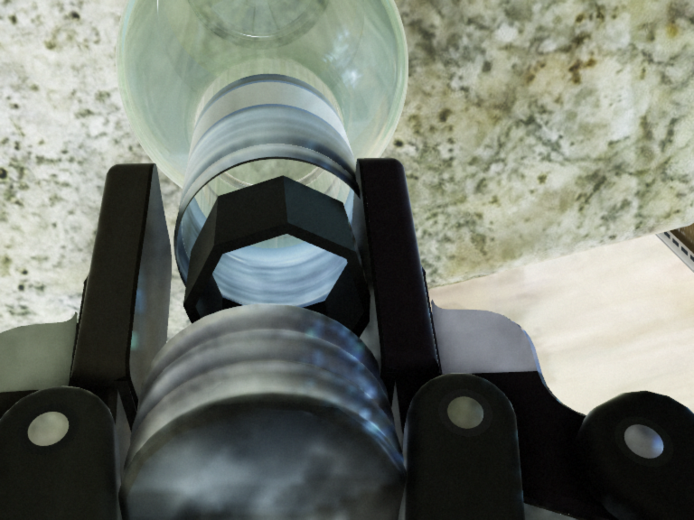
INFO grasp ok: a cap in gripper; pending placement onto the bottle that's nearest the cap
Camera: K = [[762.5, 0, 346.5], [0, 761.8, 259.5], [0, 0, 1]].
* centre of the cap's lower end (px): [265, 404]
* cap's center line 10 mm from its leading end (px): [266, 461]
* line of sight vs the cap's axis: 38 degrees
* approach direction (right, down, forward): [-0.11, -0.48, 0.87]
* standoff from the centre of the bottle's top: 8.9 mm
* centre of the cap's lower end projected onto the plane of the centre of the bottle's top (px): [263, 360]

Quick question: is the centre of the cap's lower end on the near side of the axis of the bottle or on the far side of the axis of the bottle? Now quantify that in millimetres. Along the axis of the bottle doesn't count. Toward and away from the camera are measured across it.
far side, 7.8 mm
